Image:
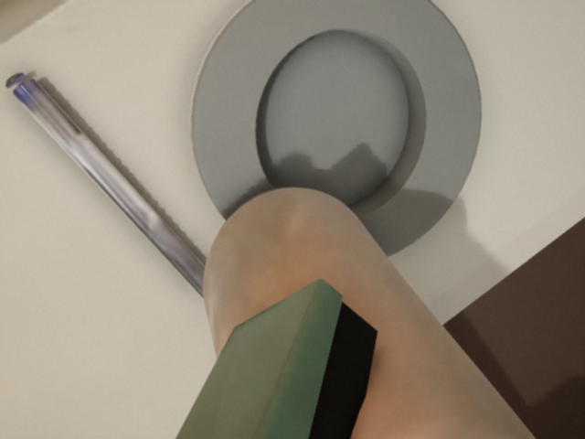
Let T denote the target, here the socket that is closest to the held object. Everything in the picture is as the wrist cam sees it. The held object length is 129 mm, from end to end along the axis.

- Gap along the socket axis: 2.8 mm
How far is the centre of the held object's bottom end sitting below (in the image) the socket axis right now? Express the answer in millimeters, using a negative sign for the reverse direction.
43.1
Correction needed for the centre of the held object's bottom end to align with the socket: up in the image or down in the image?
Up
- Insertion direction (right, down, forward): [-0.18, -0.26, 0.95]
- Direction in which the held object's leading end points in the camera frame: [-0.18, -0.26, 0.95]
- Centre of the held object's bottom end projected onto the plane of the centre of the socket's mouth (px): (284, 267)
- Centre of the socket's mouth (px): (342, 128)
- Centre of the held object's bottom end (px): (285, 270)
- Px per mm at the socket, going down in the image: 3.3
